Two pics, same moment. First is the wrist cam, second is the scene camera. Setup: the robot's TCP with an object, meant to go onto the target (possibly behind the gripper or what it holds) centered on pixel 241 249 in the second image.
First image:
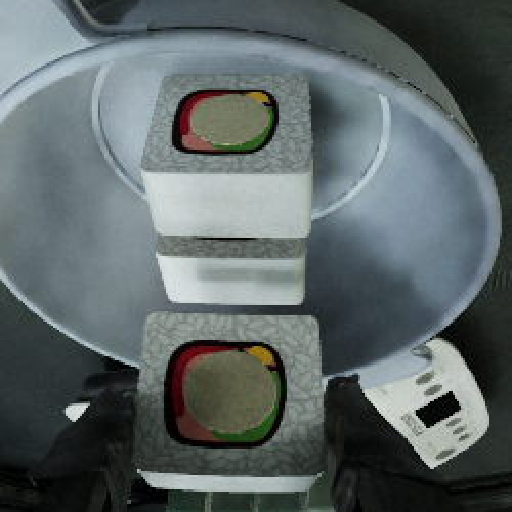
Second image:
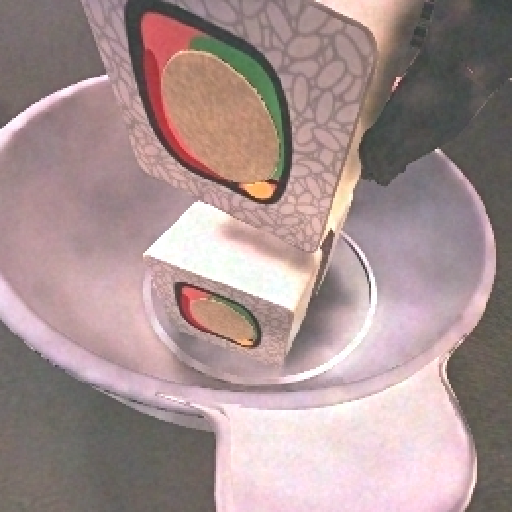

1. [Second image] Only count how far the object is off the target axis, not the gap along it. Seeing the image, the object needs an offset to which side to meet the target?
The left

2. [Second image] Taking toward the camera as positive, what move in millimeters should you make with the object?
13.9 mm

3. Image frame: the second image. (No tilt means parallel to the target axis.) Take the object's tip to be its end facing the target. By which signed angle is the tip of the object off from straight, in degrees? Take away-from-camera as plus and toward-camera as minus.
+6°

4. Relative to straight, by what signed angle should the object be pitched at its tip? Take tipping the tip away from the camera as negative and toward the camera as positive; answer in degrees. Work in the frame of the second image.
+6°

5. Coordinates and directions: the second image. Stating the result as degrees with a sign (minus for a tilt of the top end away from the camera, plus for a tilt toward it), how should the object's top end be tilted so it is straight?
-6°
